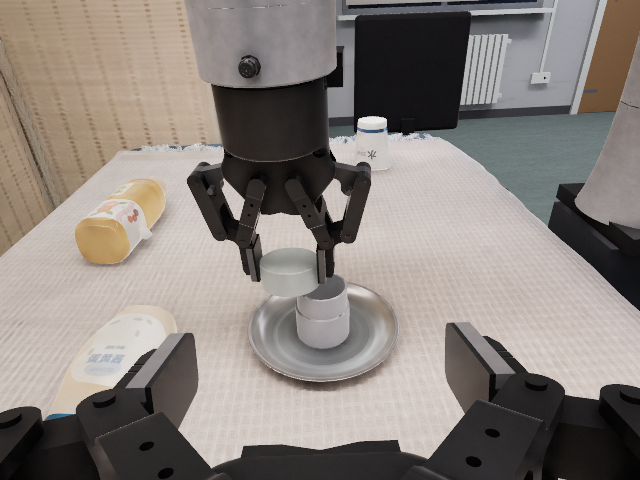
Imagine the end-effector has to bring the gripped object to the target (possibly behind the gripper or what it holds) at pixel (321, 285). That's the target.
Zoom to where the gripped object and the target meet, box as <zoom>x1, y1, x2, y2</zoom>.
<zoom>190, 200, 380, 390</zoom>
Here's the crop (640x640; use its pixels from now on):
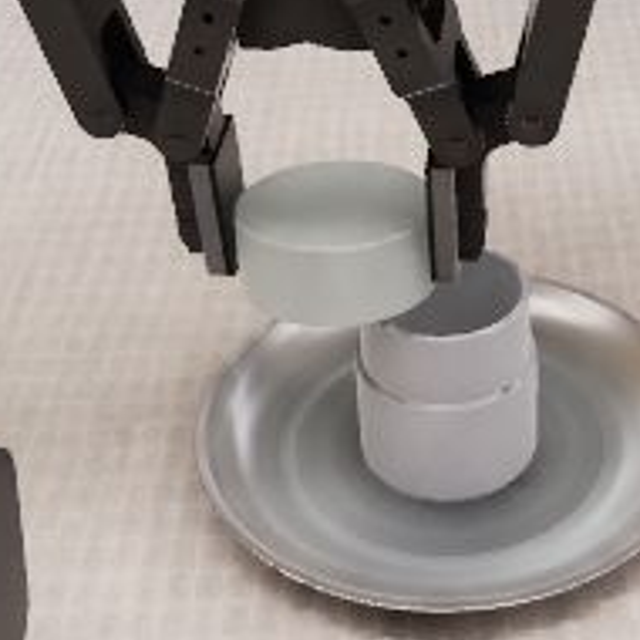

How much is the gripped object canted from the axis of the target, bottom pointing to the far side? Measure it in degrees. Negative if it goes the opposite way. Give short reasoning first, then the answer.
If it were straight, the gripped object would be seen about 55° from end-on
It's seen about 61° from end-on
Its rear end leans 61 - 55 = 6° to the far side, so its bottom points to the near side
Answer: -6

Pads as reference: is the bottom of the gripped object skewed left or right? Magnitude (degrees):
0°
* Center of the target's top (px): (443, 287)
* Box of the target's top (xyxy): [358, 240, 527, 339]
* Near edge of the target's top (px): (449, 341)
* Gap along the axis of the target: 4.0 mm
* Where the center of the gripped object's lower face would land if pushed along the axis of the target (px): (340, 288)
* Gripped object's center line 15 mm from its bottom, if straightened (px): (336, 228)
